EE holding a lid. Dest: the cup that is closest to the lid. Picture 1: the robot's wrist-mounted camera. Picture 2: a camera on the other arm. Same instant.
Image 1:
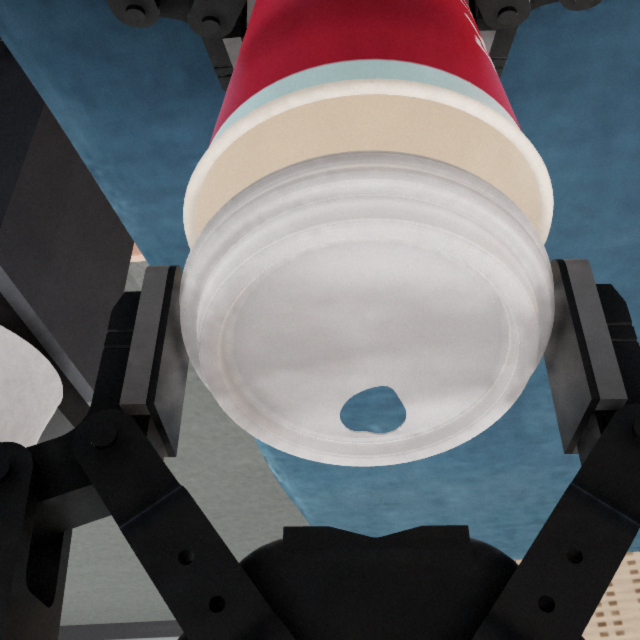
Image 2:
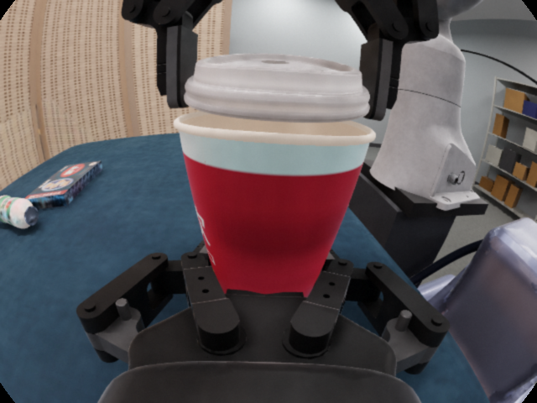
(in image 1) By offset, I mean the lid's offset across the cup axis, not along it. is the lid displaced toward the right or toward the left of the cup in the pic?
toward the left
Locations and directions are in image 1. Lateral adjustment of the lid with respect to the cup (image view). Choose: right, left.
Right
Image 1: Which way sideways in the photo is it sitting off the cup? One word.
left
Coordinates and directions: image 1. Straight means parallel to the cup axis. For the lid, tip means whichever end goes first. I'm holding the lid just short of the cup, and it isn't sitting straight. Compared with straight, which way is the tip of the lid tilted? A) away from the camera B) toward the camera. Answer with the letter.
A
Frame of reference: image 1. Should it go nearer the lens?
Yes
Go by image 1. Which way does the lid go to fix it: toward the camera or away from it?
Toward the camera, 14 mm.
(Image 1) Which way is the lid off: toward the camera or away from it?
Away from the camera, 14 mm.
